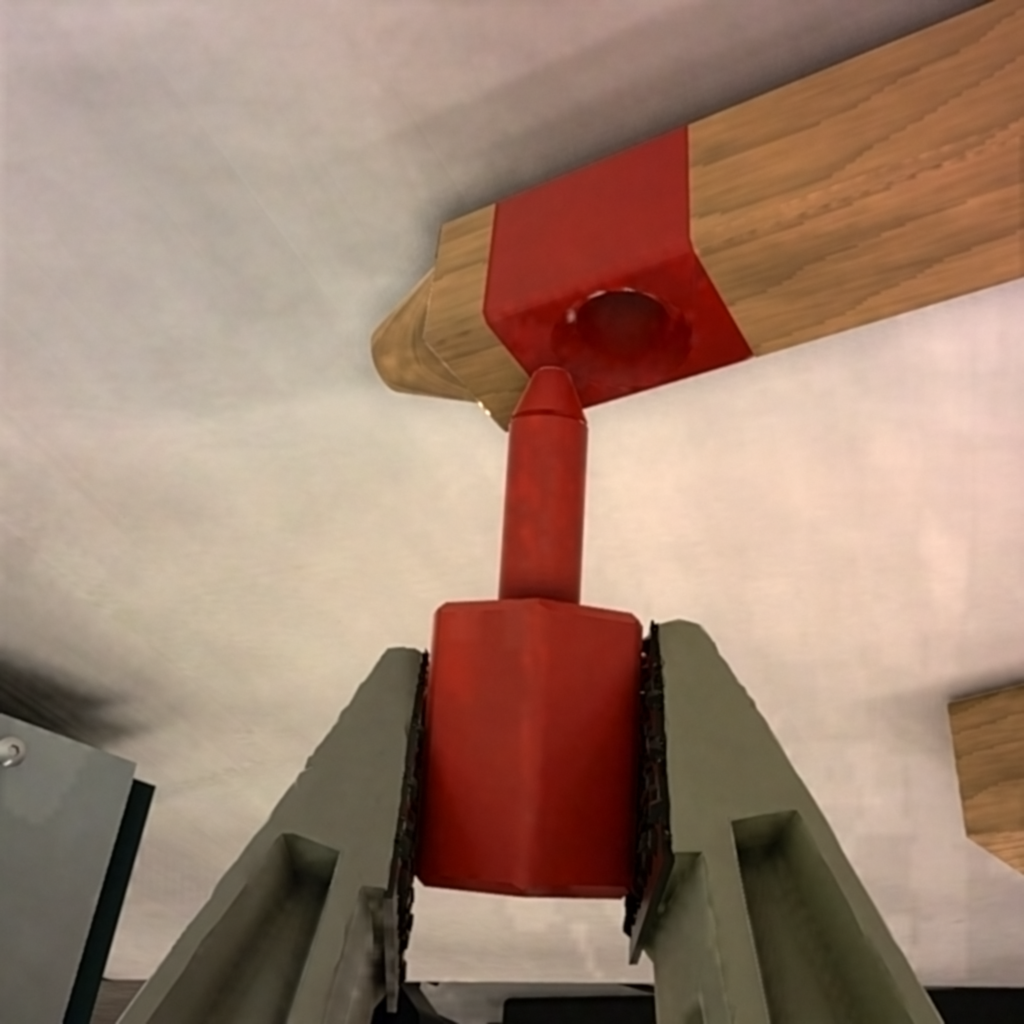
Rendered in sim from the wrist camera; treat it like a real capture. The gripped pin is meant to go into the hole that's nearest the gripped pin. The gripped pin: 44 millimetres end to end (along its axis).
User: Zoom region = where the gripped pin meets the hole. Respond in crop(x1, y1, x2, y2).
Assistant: crop(290, 250, 830, 790)
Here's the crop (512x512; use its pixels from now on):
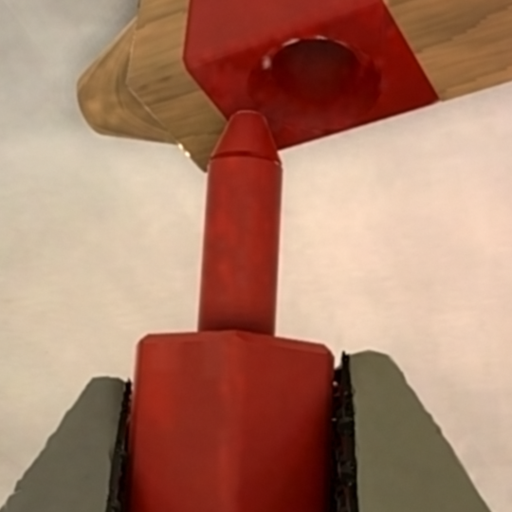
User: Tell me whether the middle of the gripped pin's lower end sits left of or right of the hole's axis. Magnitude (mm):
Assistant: Left, 6.1 mm
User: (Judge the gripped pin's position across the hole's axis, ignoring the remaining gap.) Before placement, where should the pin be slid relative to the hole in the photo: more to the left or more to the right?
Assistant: It should be slid more to the right.
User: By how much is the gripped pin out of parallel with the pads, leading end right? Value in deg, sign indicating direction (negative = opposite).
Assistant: 1
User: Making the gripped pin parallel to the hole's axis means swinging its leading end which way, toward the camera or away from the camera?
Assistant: Away
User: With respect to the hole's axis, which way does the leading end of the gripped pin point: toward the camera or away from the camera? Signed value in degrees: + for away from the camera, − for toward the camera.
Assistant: -20
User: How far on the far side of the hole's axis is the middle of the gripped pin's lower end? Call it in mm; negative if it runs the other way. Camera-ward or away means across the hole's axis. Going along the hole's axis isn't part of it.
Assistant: 0.5
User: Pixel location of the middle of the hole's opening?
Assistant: (314, 86)
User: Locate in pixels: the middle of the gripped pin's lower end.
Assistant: (248, 115)
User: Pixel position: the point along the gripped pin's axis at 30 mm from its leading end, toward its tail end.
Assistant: (230, 437)
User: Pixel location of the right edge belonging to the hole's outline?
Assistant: (376, 88)
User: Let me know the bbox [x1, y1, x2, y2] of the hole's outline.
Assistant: [254, 43, 375, 125]
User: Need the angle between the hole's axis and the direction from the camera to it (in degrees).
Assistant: 47 deg
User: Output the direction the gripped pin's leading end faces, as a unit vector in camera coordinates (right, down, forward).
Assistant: [0.06, -0.97, 0.25]
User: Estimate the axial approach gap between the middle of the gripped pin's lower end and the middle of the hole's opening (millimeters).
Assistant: 3.6 mm
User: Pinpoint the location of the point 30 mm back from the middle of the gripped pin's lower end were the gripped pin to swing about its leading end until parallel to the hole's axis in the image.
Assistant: (227, 404)
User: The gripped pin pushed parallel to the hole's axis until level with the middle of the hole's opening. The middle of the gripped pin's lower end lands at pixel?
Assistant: (250, 86)
